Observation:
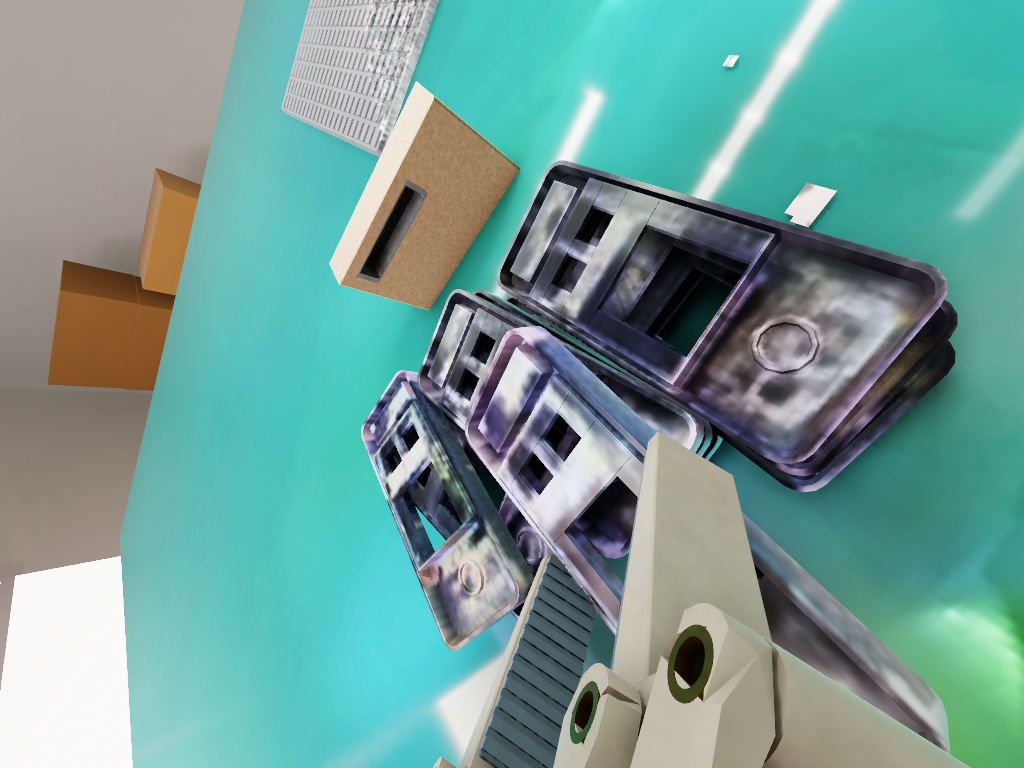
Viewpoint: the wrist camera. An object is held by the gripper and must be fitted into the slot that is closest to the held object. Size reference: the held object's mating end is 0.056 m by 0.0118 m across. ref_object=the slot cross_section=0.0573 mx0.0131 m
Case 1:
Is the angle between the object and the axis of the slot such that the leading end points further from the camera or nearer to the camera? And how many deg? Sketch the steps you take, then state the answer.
Leading end at (494, 379)
50 mm back along its center line: (588, 484)
If it were straight, that would be at (573, 495)
The difference has a component of 1.5 px further from the camera
At about 0.65 px/mm, that's 1.5 / 0.65 = 2.3 mm
Its back end leans asin(2.3 / 50) = 3° that way, so its leading end points nearer to the camera
=> 3° nearer
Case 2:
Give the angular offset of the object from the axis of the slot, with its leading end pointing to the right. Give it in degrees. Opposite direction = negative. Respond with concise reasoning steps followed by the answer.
Leading end at (494, 379)
50 mm back along its center line: (588, 484)
If it were straight, that would be at (573, 495)
The difference has a component of 18.7 px to the right
At about 3.22 px/mm, that's 18.7 / 3.22 = 5.8 mm
Its back end leans asin(5.8 / 50) = 7° that way, so its leading end points to the left
=> -7
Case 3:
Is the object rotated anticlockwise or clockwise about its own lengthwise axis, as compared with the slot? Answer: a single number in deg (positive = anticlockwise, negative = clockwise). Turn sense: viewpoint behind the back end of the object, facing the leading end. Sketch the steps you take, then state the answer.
Across its leading end, its midline runs from (474, 424) to (520, 325)
Matched to the slot, that would run from (461, 427) to (532, 325)
So it's rolled about 16° anticlockwise
=> 16
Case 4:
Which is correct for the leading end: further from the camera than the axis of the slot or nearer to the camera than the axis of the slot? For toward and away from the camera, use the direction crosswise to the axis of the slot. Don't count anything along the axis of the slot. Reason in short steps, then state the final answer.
Leading end at (494, 379), slot at (391, 236)
Gap along the axis ≈ 130.6 mm
Pushed straight in, it lands at (377, 207)
Its miss has a component of 32.0 px nearer to the camera
Scale that way ≈ 1.71 px/mm
Offset = 32.0 / 1.71 = 18.7 mm
=> Nearer
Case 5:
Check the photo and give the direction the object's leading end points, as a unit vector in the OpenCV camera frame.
[-0.61, -0.66, 0.44]
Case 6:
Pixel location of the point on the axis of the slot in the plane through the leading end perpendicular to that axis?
(503, 402)
